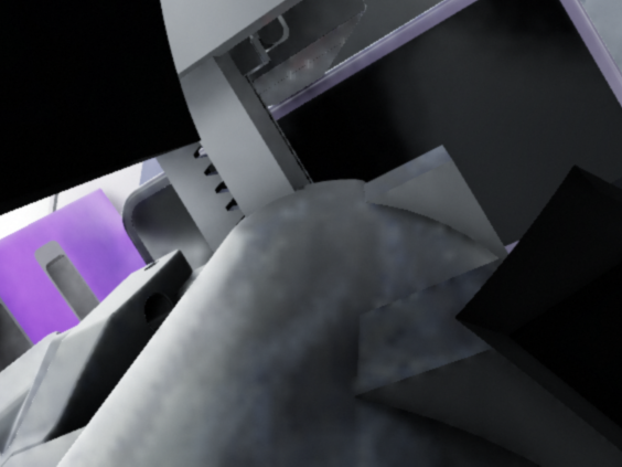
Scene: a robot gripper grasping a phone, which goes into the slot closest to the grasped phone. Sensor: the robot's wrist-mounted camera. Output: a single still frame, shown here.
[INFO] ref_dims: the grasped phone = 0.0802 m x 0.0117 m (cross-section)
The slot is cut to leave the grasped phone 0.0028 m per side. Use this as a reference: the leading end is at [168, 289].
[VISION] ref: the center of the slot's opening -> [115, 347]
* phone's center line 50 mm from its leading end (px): [277, 233]
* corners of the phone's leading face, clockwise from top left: [117, 222], [129, 213], [216, 352], [208, 369]
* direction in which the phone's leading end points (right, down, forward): [-0.82, 0.49, 0.30]
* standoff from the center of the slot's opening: 31.2 mm
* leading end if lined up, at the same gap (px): [178, 307]
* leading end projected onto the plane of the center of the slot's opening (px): [106, 329]
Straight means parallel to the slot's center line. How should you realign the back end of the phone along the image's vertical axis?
Tilt it up
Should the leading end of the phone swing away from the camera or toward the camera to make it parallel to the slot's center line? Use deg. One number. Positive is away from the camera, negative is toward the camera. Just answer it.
-7
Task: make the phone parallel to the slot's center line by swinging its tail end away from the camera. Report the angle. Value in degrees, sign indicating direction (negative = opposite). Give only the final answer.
7
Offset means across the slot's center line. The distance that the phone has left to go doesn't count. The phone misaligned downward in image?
No
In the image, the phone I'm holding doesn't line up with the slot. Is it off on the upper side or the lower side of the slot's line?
upper
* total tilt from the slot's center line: 9°
